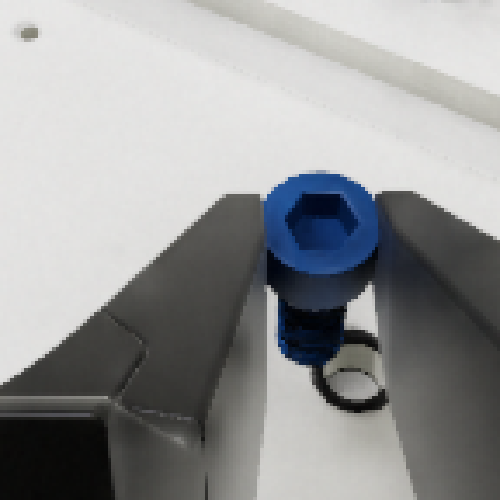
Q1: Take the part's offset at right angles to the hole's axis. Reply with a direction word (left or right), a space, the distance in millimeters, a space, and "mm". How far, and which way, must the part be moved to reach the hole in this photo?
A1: right 7 mm
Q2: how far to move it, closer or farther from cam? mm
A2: farther, 4 mm
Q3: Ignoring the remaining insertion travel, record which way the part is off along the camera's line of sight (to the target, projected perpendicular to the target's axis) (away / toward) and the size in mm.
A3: Toward, 4 mm
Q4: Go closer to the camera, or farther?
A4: Farther.
